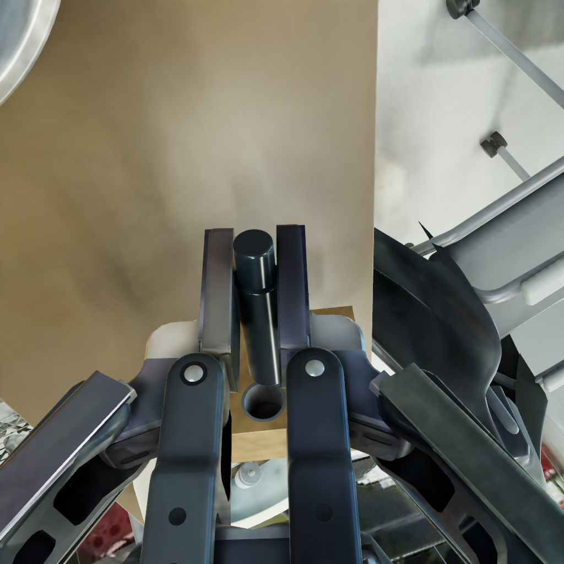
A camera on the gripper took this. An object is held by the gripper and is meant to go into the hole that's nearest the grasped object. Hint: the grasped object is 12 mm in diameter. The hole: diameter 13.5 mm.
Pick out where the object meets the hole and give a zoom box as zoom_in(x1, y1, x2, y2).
zoom_in(160, 260, 400, 500)
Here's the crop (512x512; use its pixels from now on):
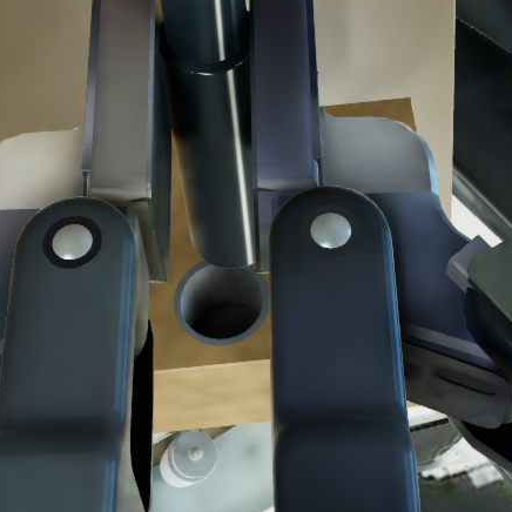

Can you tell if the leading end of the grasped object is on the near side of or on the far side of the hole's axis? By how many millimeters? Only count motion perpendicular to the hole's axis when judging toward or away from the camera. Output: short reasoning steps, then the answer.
Leading end at [233, 233], hole at [221, 300]
Gap along the axis ≈ 30.5 mm
Pushed straight in, it lands at [248, 325]
Its miss has a component of 30.1 px to the near side
Scale that way ≈ 5.68 px/mm
Offset = 30.1 / 5.68 = 5.3 mm
Final answer: 5.3 mm to the near side

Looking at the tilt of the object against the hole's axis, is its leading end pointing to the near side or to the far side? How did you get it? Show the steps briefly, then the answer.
Leading end at [233, 233]
30 mm back along its center line: [216, 100]
If it were straight, that would be at [213, 113]
The difference has a component of 12.7 px to the far side
At about 6.65 px/mm, that's 12.7 / 6.65 = 1.9 mm
Its tail end leans asin(1.9 / 30) = 4° that way, so its leading end points to the near side
Final answer: Near side

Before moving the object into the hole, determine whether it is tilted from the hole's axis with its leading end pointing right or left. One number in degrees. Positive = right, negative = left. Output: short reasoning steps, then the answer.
Leading end at [233, 233]
30 mm back along its center line: [216, 100]
If it were straight, that would be at [213, 113]
The difference has a component of 4.6 px right
At about 8.11 px/mm, that's 4.6 / 8.11 = 0.6 mm
Its tail end leans asin(0.6 / 30) = 1° that way, so its leading end points left
Final answer: -1
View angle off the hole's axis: 27°
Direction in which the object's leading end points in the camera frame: [0.05, 0.65, 0.75]
